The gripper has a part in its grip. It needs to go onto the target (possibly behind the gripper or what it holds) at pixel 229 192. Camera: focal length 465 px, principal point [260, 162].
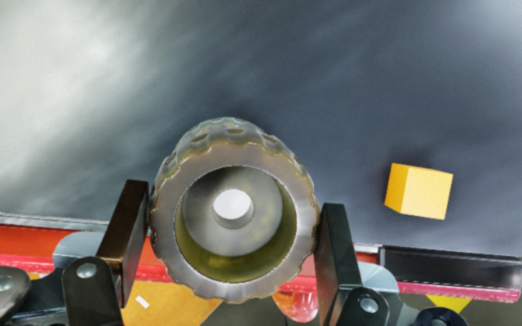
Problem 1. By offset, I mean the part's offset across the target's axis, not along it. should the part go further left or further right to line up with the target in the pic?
further left
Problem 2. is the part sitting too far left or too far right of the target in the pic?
too far right
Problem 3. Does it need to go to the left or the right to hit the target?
left
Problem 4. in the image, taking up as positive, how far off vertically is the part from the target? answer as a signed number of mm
-2 mm
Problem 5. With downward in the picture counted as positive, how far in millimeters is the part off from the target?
+2 mm
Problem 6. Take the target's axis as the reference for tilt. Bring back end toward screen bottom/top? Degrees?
Toward screen top, 4°
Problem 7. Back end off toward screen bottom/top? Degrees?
Toward screen bottom, 4°
